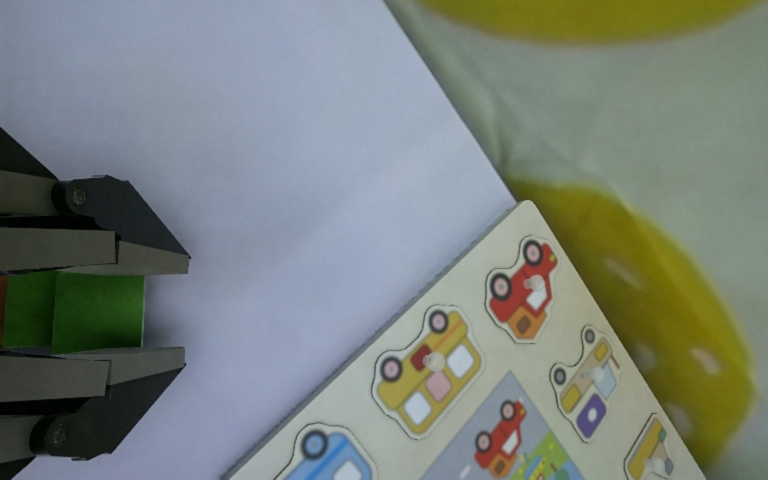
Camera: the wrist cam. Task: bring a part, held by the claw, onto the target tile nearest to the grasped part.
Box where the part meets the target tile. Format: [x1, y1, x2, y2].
[0, 170, 290, 460]
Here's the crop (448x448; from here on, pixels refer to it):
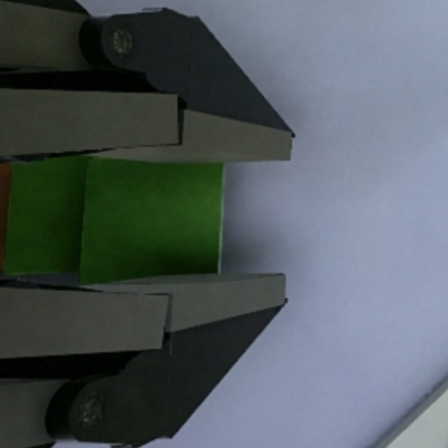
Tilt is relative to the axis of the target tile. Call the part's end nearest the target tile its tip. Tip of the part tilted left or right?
Right
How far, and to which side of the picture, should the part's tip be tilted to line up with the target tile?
14° to the left
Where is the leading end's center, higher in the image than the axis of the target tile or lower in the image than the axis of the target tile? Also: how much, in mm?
lower, 2 mm
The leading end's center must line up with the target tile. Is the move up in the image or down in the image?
up
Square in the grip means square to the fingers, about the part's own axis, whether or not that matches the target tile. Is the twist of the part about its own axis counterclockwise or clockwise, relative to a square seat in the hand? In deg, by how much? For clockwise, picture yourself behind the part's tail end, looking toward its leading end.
0 degrees
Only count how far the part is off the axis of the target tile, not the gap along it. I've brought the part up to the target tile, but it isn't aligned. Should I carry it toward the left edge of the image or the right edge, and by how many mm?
The left edge, 15 mm
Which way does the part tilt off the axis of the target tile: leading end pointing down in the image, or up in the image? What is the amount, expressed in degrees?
up, 1 degree
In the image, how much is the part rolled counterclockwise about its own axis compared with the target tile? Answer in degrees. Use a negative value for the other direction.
0
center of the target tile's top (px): (81, 211)
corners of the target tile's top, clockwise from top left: (13, 151), (154, 154), (146, 269), (1, 275)
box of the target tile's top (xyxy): [1, 151, 154, 275]
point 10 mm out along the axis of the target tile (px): (75, 210)
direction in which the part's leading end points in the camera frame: [-0.25, 0.14, 0.96]
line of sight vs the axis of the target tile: 6 degrees
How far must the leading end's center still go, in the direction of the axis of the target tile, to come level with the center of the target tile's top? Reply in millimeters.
Hard to tell from nearly end-on: about 0 to 21 mm. A side view would settle it.
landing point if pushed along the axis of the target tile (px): (159, 220)
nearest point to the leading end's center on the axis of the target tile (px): (74, 210)
